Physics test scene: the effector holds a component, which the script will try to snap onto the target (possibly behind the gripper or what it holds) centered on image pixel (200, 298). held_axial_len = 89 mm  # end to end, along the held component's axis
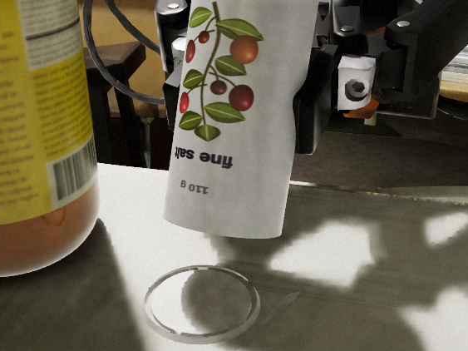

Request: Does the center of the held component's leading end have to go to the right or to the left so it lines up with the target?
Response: left

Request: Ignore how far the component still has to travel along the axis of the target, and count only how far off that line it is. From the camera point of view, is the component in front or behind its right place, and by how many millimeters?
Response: Behind, 12.6 mm

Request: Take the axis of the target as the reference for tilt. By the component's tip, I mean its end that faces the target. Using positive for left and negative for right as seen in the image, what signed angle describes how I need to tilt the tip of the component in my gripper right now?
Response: -9°

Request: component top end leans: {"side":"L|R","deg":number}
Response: {"side":"R","deg":9}

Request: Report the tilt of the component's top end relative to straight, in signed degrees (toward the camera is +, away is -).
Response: -21°

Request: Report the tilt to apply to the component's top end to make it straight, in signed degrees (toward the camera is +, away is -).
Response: +21°
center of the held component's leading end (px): [222, 223]
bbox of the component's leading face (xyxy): [163, 211, 280, 238]
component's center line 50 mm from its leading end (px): [244, 75]
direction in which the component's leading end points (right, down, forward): [-0.14, 0.98, 0.14]
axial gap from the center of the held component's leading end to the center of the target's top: 21.7 mm
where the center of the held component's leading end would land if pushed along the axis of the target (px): [222, 275]
